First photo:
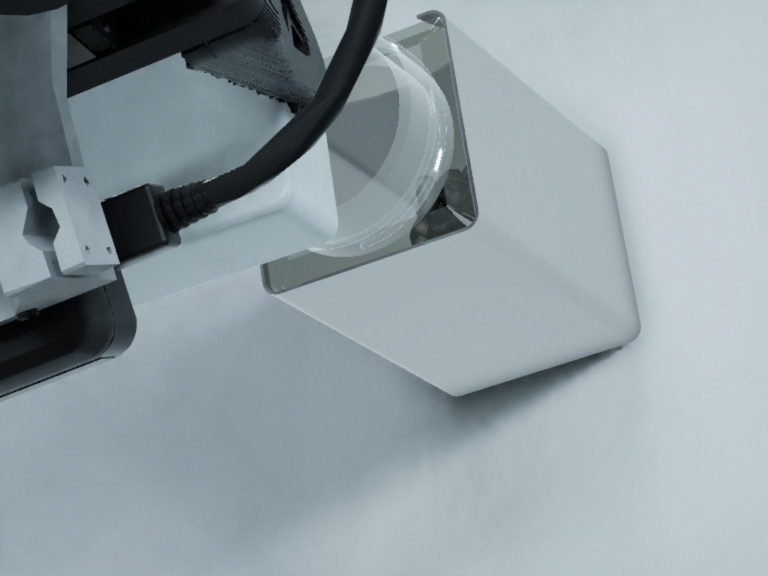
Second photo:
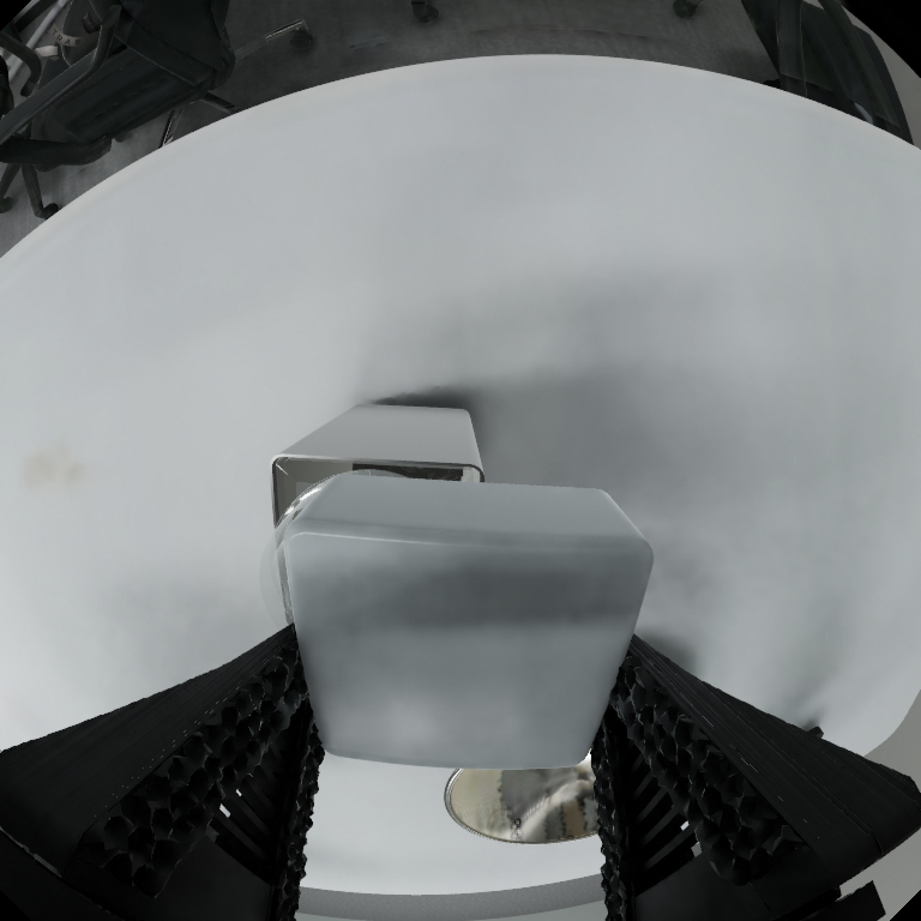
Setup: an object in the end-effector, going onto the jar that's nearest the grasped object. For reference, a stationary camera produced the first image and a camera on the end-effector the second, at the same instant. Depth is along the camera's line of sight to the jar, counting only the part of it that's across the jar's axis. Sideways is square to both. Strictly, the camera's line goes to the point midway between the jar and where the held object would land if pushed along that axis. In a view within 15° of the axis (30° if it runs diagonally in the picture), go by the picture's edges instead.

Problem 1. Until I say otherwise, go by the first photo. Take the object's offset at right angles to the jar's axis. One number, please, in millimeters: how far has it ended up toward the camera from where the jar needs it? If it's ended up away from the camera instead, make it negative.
-14.0 mm
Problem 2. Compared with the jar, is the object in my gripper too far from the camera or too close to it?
It's too far from the camera.
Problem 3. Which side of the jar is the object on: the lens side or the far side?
the far side
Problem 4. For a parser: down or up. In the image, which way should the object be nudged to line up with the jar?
up
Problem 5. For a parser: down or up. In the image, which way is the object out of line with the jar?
down
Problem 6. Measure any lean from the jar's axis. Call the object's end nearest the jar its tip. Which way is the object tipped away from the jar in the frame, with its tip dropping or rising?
dropping
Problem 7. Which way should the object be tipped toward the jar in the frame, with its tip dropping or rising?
rising
